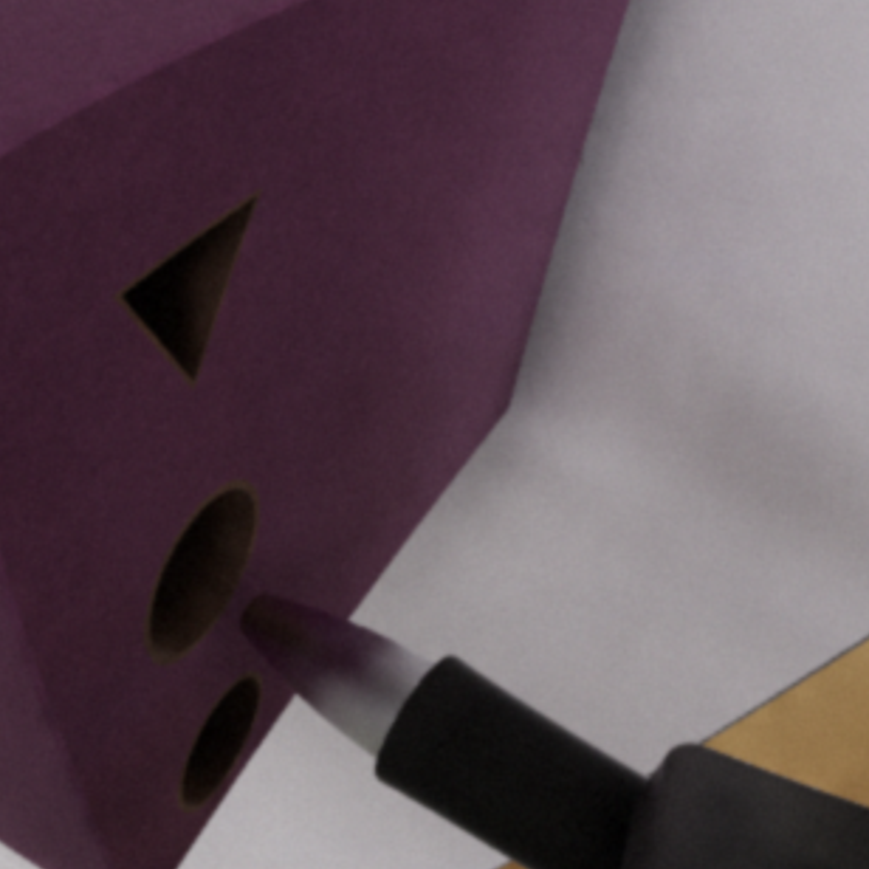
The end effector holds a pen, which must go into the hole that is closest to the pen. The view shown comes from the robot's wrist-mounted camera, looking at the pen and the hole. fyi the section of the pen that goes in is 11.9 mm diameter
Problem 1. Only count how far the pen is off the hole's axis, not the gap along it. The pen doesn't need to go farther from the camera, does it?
No, it doesn't.
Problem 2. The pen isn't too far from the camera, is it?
Yes, it is.
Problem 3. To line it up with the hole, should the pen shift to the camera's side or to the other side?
the camera's side
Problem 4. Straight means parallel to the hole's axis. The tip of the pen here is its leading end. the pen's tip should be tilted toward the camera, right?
yes
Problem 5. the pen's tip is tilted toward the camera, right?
no
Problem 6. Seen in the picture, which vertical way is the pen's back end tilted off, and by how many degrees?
Down, 5°
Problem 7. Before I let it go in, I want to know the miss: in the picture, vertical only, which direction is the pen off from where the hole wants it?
Down
